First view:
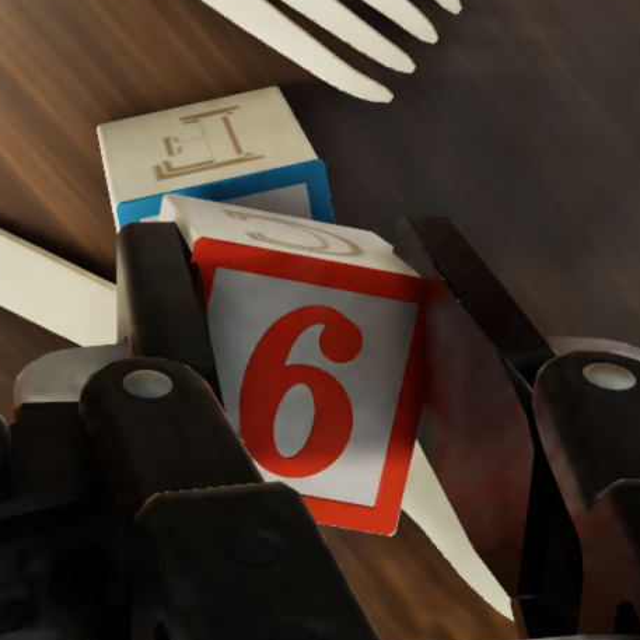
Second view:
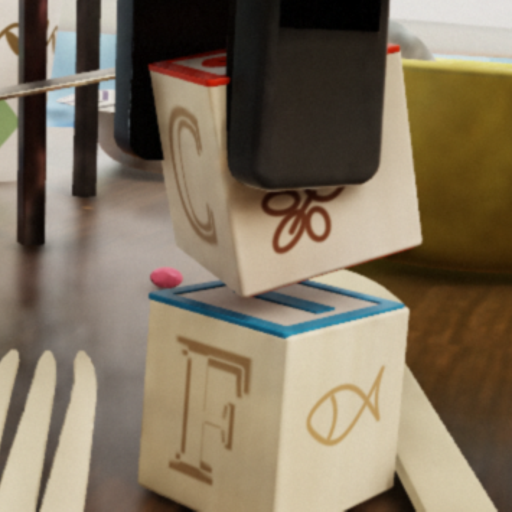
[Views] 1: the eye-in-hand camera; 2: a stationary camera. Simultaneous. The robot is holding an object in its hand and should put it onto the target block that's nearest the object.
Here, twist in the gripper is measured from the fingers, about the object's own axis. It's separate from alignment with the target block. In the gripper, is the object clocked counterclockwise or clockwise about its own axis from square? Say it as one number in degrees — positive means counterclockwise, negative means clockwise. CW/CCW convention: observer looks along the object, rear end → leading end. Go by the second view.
-11

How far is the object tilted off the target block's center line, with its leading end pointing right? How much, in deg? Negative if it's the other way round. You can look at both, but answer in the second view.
11

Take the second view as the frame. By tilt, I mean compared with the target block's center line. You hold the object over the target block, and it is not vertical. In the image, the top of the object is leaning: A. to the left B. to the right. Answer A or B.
A

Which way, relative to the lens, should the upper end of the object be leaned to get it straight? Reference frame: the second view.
Away from the lens

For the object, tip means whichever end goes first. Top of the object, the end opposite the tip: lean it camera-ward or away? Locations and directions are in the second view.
Away

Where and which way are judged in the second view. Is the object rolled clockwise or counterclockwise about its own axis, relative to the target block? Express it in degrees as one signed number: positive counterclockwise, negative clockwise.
-24

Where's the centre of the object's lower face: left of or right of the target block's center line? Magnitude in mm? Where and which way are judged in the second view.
right, 1.8 mm

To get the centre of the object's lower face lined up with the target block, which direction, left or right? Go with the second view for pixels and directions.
left

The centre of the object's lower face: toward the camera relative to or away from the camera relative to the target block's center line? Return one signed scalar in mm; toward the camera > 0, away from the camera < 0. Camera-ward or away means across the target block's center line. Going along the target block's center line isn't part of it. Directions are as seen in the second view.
-2.0

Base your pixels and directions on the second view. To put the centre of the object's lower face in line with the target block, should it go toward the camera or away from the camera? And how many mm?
toward, 2.0 mm
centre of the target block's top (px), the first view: (235, 276)
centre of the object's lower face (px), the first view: (247, 319)
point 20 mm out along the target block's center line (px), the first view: (259, 349)
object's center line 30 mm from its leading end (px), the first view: (291, 387)
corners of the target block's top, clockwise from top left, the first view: (108, 206), (324, 159), (357, 343), (150, 386)
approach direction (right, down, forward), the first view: [-0.02, -0.31, 0.95]
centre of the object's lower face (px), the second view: (295, 247)
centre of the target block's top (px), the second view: (280, 297)
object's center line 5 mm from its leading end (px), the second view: (291, 216)
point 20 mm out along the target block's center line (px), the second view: (289, 169)
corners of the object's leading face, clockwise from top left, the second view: (174, 248), (337, 204), (424, 245), (242, 301)
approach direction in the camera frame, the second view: [-0.08, 0.99, 0.11]
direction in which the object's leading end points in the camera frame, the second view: [0.10, 0.96, 0.27]
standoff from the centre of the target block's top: 7.6 mm
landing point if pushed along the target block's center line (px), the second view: (292, 295)
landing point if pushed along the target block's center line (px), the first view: (238, 293)
